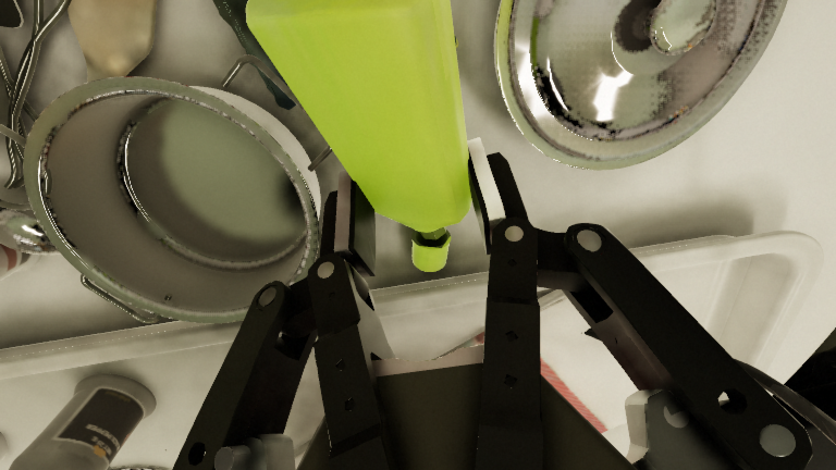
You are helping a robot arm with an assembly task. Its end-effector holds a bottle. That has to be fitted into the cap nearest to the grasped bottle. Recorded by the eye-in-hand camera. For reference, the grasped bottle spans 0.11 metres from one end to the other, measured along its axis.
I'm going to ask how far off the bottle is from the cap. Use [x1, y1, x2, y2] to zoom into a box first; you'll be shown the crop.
[380, 140, 510, 270]
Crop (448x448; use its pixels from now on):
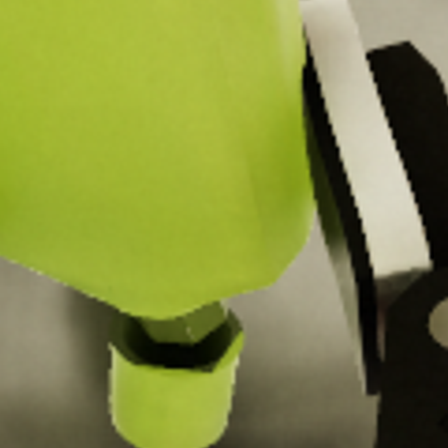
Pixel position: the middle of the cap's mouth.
(176, 332)
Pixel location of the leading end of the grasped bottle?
(181, 298)
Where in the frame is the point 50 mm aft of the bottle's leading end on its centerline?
(99, 86)
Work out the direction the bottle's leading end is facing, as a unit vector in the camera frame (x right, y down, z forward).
[0.21, 0.41, 0.89]
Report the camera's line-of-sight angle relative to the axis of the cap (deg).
50 deg
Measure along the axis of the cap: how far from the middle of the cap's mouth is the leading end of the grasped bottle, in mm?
6 mm
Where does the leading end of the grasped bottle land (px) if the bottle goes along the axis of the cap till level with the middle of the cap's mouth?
(178, 330)
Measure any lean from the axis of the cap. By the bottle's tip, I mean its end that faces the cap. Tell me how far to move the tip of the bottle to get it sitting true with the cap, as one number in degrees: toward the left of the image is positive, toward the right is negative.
12°
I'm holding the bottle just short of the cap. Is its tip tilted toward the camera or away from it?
Away from the camera.
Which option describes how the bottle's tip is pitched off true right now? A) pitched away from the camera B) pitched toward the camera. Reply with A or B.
A
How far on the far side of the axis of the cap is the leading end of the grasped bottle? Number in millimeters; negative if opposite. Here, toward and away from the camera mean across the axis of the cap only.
0
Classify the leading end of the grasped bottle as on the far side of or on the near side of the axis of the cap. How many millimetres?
0 mm
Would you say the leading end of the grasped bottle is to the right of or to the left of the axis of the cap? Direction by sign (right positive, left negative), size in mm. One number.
0
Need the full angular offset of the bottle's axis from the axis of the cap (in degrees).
29 deg
